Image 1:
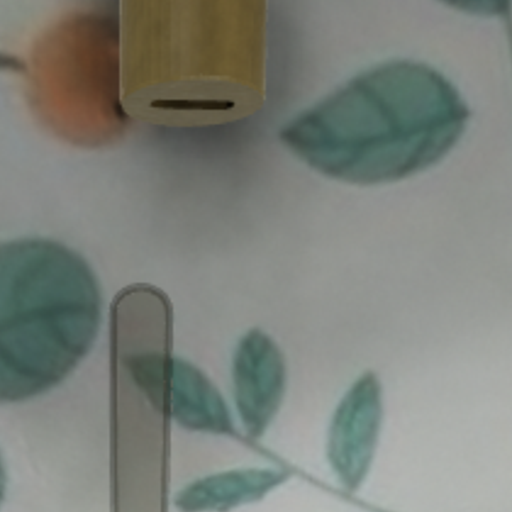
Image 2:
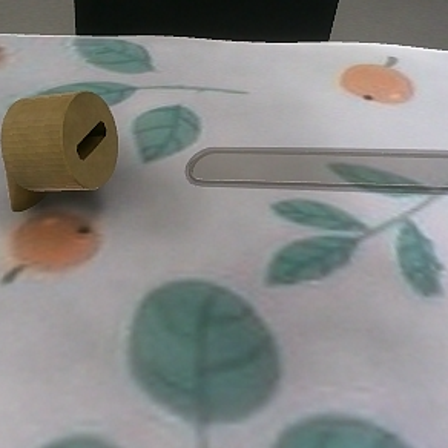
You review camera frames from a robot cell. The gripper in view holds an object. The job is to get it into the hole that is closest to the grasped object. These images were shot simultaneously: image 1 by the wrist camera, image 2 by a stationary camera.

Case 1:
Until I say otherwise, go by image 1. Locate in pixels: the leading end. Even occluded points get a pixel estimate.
(141, 282)
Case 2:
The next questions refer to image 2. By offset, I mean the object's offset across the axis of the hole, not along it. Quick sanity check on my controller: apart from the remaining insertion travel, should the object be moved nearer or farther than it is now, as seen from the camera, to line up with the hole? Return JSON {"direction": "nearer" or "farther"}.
{"direction": "farther"}
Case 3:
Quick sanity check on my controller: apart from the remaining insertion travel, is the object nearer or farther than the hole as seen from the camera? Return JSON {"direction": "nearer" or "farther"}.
{"direction": "nearer"}
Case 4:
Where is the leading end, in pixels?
(187, 165)
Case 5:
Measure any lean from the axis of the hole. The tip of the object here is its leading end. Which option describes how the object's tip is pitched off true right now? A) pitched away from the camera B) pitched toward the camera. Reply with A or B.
B
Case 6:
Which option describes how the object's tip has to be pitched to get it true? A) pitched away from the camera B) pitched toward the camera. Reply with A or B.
A
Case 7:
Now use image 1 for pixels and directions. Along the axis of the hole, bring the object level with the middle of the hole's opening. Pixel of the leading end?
(140, 110)
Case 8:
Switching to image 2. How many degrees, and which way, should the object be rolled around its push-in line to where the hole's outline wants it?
12° clockwise.
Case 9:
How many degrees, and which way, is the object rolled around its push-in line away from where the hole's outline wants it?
12° counterclockwise.
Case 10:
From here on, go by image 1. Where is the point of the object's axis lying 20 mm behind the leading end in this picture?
(140, 406)
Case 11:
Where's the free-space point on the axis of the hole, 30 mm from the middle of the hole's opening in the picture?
(191, 303)
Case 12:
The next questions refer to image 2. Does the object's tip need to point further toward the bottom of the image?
Yes
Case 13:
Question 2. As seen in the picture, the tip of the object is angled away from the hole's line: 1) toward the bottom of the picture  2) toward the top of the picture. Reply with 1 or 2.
2
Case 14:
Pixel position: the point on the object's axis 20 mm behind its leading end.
(284, 169)
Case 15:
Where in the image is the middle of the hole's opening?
(92, 140)
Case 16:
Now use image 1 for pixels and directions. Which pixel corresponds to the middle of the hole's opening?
(192, 104)
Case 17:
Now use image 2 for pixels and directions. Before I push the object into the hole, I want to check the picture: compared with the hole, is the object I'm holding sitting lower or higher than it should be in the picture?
lower
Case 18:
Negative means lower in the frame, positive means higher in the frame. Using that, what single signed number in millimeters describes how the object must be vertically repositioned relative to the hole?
+6 mm
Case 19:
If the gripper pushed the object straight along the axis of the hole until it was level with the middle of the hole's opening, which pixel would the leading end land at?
(80, 170)
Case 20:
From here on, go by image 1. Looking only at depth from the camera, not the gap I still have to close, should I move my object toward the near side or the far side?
Toward the near side.
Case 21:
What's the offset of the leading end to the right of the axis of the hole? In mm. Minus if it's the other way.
-8
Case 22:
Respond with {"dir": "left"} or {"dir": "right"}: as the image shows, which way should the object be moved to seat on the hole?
{"dir": "right"}
